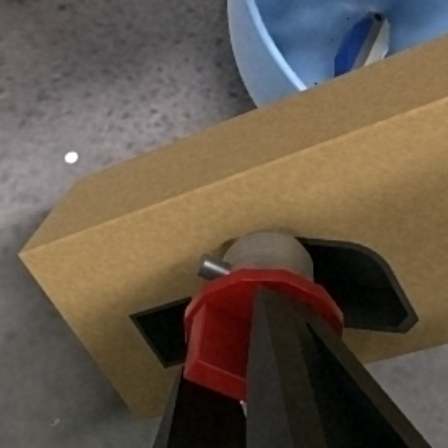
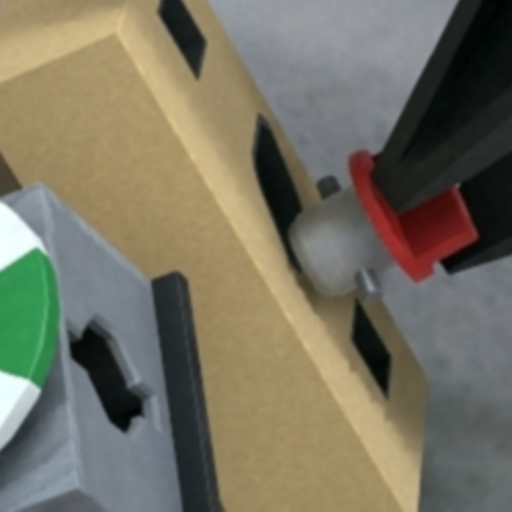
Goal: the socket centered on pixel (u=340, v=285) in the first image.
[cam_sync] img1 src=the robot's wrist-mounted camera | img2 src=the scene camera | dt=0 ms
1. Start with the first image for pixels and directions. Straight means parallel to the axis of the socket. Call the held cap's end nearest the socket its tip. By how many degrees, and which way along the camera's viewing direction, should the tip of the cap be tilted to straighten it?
5° away from the camera
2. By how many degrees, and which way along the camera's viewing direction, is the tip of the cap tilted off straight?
5° toward the camera
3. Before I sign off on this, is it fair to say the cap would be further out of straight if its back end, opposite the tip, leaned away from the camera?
Yes
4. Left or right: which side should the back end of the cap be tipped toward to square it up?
Left
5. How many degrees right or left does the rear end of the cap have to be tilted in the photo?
7° left.
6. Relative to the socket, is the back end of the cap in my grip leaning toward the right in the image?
Yes
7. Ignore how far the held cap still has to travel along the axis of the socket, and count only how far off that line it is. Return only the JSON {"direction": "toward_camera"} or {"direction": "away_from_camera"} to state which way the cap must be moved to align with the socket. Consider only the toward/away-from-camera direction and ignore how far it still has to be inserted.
{"direction": "away_from_camera"}
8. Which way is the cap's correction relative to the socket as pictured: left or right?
Right
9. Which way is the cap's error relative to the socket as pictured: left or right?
Left
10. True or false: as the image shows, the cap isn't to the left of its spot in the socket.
False
